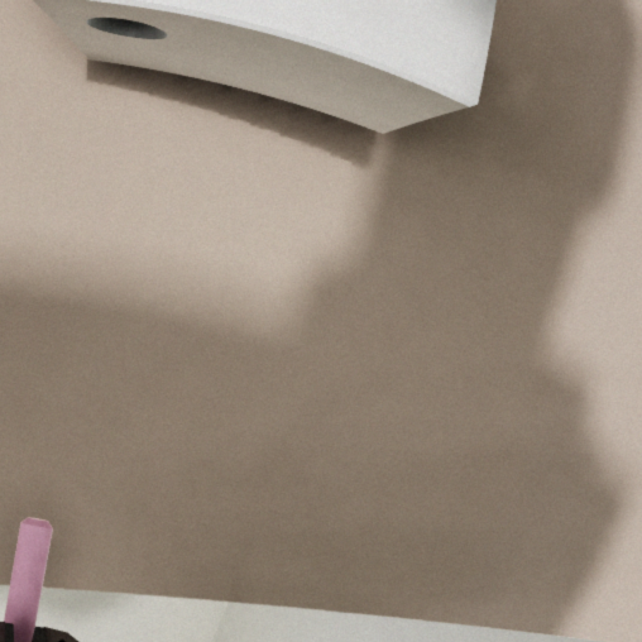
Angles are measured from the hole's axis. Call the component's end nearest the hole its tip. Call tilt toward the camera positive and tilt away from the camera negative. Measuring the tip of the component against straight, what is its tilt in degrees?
-26.0°
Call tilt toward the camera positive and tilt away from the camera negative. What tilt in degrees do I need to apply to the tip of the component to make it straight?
+26.0°
